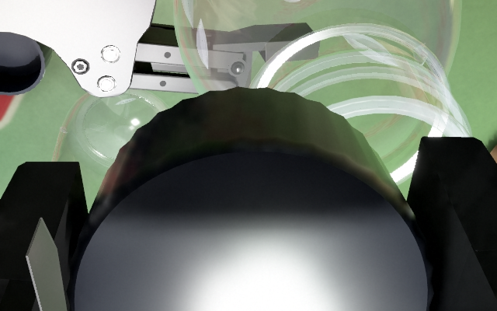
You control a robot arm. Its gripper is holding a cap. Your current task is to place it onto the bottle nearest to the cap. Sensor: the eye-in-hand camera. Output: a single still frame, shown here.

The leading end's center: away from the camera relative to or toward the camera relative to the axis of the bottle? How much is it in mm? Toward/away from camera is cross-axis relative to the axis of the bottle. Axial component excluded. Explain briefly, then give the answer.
Leading end at x=247, y=229, bottle at x=368, y=197
Gap along the axis ≈ 7.7 mm
Pushed straight on, it lands at x=244, y=193
Its miss has a component of 26.6 px toward the camera
Scale that way ≈ 5.14 px/mm
Offset = 26.6 / 5.14 = 5.2 mm
So: toward, 5.2 mm
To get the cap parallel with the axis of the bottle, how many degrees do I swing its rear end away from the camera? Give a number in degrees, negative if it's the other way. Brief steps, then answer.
If it were straight, the cap would be seen about 44° from end-on
It's seen about 30° from end-on
Its rear end leans 44 - 30 = 14° toward the camera, so its leading end points away from the camera
So: 14
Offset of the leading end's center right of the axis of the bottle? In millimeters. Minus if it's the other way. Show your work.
Leading end at x=247, y=229, bottle at x=368, y=197
Gap along the axis ≈ 7.7 mm
Pushed straight on, it lands at x=244, y=193
Its miss has a component of 120.9 px left
Scale that way ≈ 6.83 px/mm
Offset = 120.9 / 6.83 = 17.7 mm
So: -17.7
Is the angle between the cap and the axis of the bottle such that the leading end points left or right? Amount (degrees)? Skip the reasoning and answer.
left, 2 degrees
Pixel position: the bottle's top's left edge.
x=257, y=217
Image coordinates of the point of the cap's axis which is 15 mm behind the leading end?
x=251, y=297
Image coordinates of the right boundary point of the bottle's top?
x=483, y=177
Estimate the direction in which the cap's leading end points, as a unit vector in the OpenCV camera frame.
[-0.04, -0.39, 0.92]
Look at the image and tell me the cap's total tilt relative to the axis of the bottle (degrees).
13 degrees
